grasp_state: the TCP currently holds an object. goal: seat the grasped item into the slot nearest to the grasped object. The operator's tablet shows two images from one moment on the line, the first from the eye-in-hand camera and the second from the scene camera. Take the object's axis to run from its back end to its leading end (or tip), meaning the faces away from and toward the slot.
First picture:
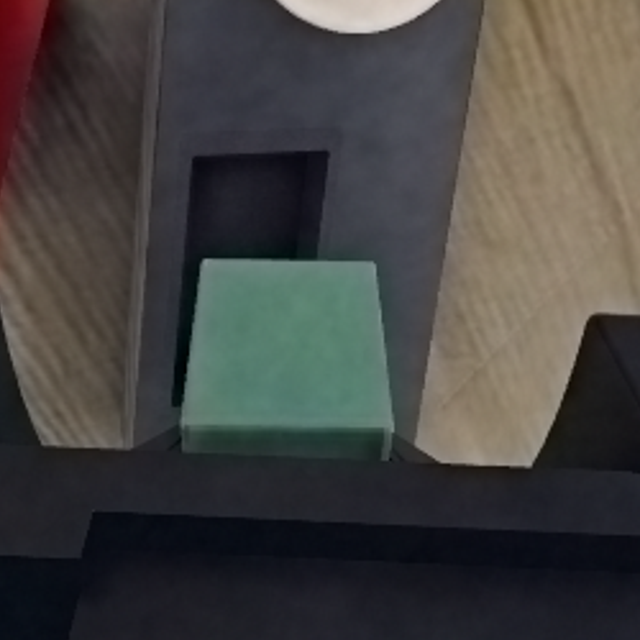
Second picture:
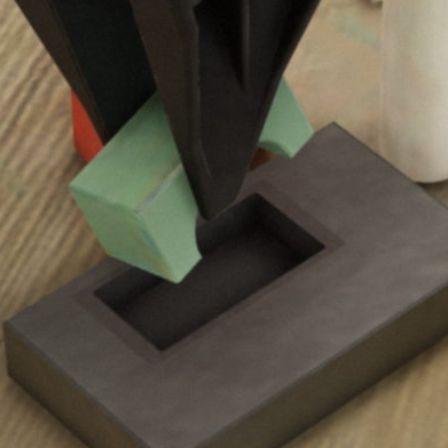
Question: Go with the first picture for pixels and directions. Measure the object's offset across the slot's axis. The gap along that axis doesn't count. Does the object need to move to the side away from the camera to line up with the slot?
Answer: Yes
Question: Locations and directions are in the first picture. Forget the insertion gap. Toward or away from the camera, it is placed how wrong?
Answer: Too much toward the camera
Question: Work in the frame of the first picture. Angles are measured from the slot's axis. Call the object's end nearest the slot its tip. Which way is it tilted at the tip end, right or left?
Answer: right
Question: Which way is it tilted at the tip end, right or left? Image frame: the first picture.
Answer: right
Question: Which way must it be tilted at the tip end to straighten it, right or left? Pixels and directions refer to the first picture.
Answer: left
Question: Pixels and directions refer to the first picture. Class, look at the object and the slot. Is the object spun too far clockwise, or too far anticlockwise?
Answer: anticlockwise
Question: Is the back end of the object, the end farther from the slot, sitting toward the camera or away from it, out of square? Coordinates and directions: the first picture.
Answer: Away from it
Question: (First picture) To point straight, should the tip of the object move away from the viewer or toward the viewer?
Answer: away
